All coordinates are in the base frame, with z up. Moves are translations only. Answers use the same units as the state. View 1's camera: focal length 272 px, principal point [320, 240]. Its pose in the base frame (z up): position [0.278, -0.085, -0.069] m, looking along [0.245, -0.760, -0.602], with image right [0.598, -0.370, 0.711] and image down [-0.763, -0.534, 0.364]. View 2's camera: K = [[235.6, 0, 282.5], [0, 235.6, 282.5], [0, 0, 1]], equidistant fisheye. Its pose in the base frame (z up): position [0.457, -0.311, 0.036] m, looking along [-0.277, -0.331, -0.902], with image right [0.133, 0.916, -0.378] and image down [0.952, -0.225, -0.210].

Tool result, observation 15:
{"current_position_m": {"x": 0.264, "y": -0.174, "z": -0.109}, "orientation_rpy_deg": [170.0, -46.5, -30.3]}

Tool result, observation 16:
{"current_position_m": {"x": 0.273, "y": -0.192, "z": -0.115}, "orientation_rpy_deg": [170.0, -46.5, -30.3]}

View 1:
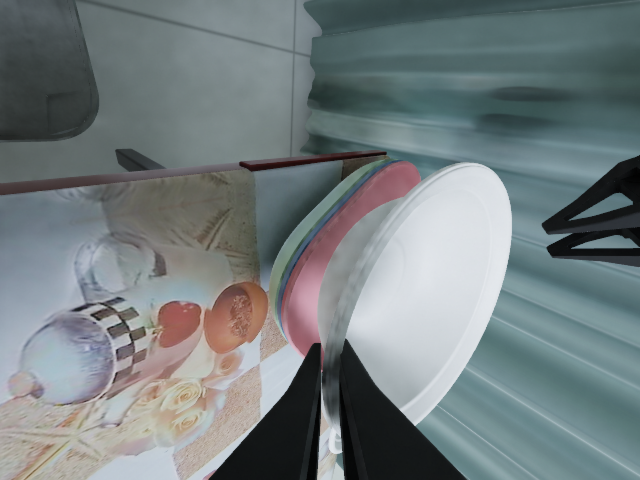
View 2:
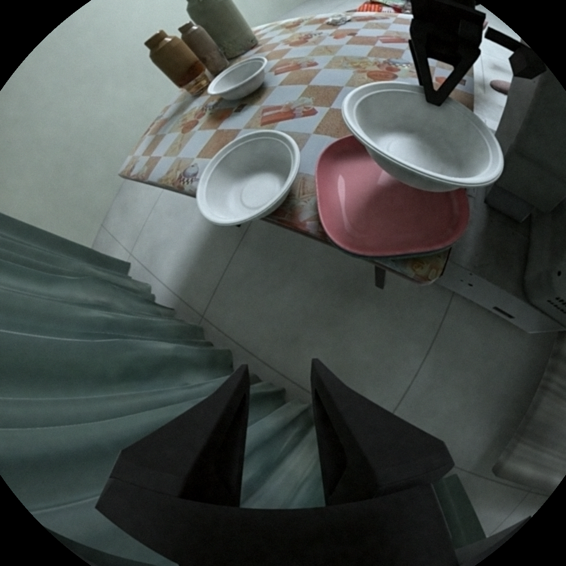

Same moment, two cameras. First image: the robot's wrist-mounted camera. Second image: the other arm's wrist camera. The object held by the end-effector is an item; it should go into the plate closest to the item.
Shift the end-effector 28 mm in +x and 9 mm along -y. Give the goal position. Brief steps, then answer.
Now at {"x": 0.273, "y": -0.192, "z": -0.115}
Move by {"x": 0.028, "y": -0.009, "z": 0.000}
x: 0.273 + 0.028 = 0.301
y: -0.192 - 0.009 = -0.201
z: -0.115 + 0.000 = -0.115
=> {"x": 0.301, "y": -0.201, "z": -0.115}
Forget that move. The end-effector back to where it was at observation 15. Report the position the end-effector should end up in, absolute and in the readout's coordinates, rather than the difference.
{"x": 0.264, "y": -0.174, "z": -0.109}
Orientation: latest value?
[170.0, -46.5, -30.3]
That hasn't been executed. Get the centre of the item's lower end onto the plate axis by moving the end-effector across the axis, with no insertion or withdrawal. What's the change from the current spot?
{"x": 0.010, "y": -0.030, "z": 0.000}
